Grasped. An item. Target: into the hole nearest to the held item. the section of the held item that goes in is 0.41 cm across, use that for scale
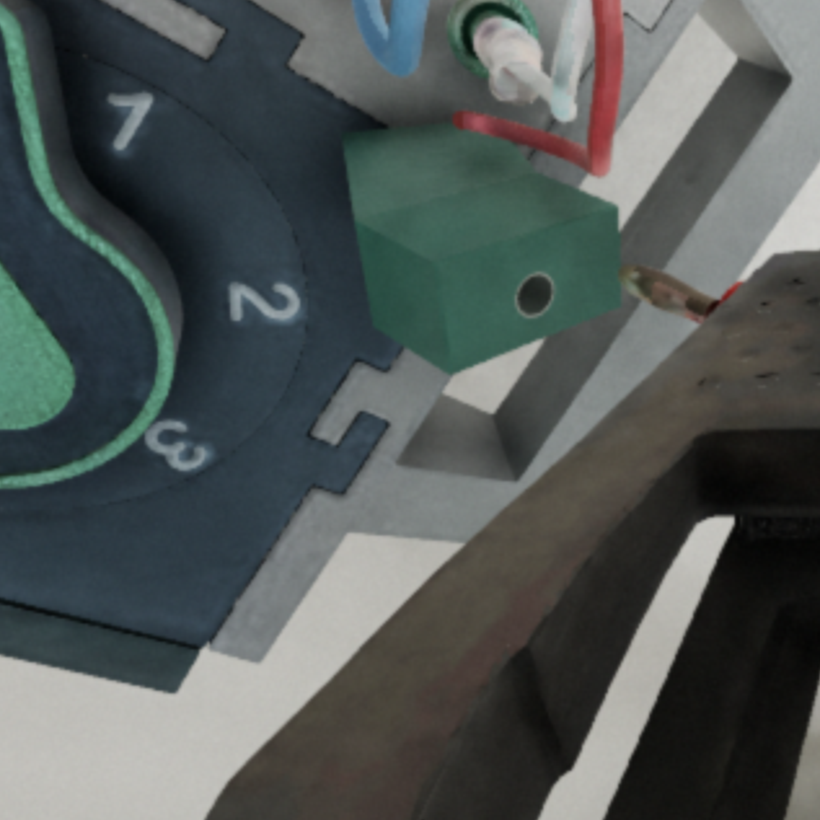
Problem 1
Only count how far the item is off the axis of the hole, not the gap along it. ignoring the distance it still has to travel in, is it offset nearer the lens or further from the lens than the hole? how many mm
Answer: further from the lens, 4.4 mm
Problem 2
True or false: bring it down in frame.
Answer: True
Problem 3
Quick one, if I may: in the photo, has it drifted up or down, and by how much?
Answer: Up, 7.0 mm
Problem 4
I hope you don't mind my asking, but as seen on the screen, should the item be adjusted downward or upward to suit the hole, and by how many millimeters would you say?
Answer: Downward, 7.0 mm
